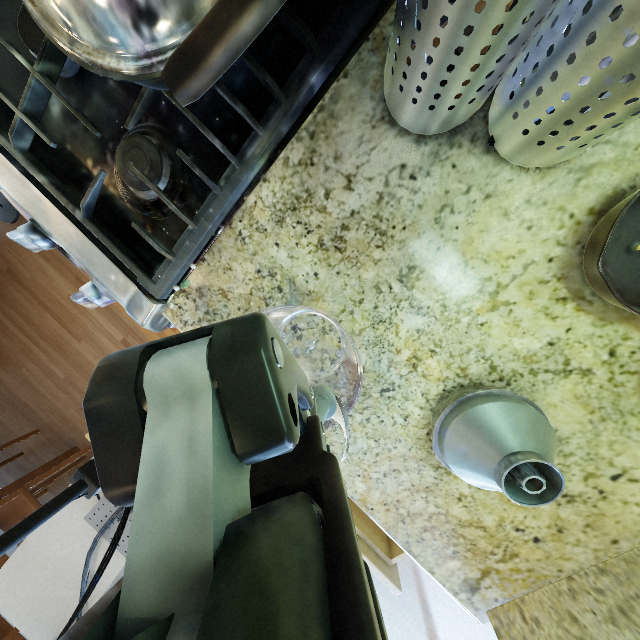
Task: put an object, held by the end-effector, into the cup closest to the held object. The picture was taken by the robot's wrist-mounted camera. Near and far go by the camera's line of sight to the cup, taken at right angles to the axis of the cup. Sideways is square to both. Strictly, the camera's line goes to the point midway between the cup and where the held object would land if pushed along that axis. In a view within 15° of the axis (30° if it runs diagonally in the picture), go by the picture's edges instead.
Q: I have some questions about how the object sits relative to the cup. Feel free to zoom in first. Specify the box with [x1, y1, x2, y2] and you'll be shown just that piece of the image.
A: [170, 210, 500, 540]
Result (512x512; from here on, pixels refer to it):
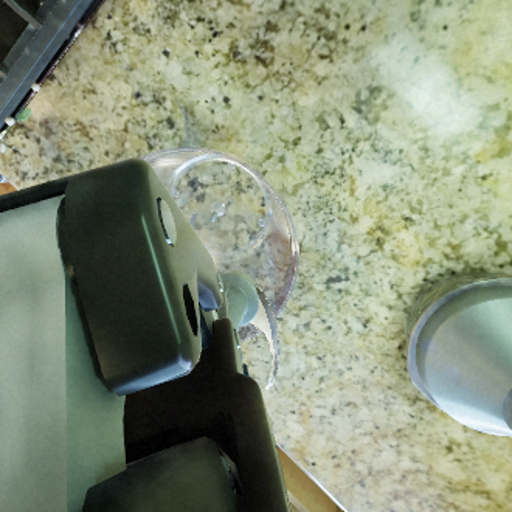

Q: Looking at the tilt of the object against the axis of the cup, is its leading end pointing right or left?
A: right

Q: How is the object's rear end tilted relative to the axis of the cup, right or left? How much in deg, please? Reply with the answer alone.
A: left, 6 degrees

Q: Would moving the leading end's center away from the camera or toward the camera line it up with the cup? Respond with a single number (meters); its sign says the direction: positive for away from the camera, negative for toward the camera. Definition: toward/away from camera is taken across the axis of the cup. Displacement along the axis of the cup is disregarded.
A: -0.0013

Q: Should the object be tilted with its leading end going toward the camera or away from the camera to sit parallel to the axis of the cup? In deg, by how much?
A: toward, 5 degrees

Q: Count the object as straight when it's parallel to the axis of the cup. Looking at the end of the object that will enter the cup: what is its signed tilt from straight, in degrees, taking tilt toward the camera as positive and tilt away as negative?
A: -5°
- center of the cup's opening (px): (189, 253)
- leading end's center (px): (236, 292)
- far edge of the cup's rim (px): (157, 336)
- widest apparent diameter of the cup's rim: 207 px
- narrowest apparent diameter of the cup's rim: 189 px
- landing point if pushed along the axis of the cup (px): (239, 277)
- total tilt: 8 degrees
